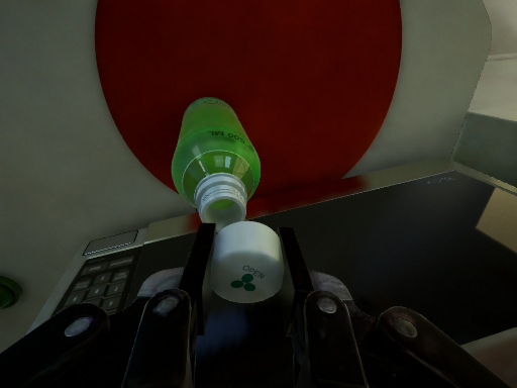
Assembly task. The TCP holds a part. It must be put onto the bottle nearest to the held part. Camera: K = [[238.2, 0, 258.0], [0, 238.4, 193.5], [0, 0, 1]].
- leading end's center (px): [246, 247]
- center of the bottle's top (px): [223, 215]
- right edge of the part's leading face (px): [281, 244]
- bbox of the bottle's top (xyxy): [201, 196, 245, 233]
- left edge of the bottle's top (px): [201, 220]
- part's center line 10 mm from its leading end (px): [246, 264]
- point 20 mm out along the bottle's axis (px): [227, 239]
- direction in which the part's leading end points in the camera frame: [-0.03, -0.50, 0.87]
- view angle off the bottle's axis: 35.2°
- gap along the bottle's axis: 0.0318 m
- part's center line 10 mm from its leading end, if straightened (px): [251, 264]
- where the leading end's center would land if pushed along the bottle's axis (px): [237, 207]
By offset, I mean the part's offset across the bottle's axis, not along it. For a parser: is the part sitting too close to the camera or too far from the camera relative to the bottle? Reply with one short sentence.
It is too close to the camera.
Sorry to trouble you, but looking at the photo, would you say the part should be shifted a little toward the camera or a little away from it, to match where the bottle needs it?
away
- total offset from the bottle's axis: 0.0087 m
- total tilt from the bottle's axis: 9.9°
